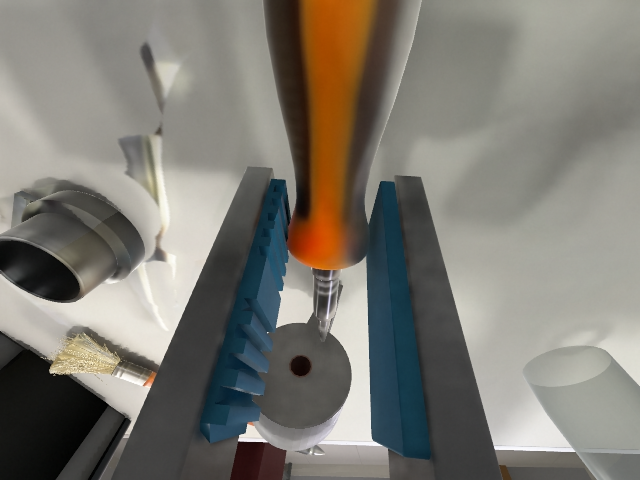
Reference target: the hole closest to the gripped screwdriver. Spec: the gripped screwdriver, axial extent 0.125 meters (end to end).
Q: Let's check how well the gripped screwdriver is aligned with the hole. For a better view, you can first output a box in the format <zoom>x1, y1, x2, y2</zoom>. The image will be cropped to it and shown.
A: <zoom>260, 270, 390, 400</zoom>
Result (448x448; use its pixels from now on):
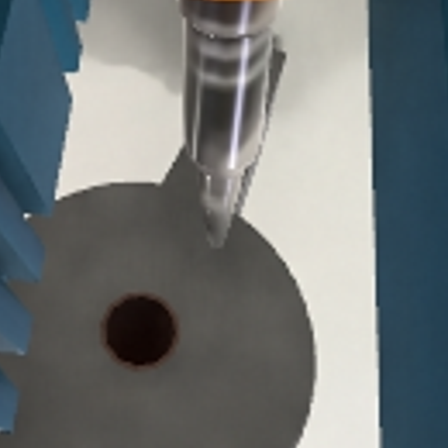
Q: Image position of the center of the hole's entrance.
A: (140, 329)
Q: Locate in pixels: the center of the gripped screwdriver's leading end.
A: (216, 241)
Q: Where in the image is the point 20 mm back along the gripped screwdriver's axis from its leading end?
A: (223, 120)
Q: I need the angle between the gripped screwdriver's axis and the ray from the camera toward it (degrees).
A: 33
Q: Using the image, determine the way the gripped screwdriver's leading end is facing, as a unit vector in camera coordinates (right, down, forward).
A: [-0.02, 0.82, 0.56]
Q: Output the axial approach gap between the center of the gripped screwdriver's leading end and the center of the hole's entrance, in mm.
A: 5.6
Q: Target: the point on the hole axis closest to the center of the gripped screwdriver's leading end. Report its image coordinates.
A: (145, 300)
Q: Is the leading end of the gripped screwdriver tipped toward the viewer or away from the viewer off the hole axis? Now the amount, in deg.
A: 1° away
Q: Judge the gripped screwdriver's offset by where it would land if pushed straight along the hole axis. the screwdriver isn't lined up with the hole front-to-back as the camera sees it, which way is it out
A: back, away from the camera
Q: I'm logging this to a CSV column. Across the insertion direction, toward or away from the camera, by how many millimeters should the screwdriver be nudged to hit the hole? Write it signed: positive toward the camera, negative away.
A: 8.6
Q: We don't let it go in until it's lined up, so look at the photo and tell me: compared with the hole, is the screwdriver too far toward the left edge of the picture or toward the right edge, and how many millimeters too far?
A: Toward the right edge, 6.2 mm
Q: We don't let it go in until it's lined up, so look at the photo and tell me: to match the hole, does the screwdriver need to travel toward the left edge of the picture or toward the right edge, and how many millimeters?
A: Toward the left edge, 6.2 mm
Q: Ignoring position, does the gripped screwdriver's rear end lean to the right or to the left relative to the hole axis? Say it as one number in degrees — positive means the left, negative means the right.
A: +6
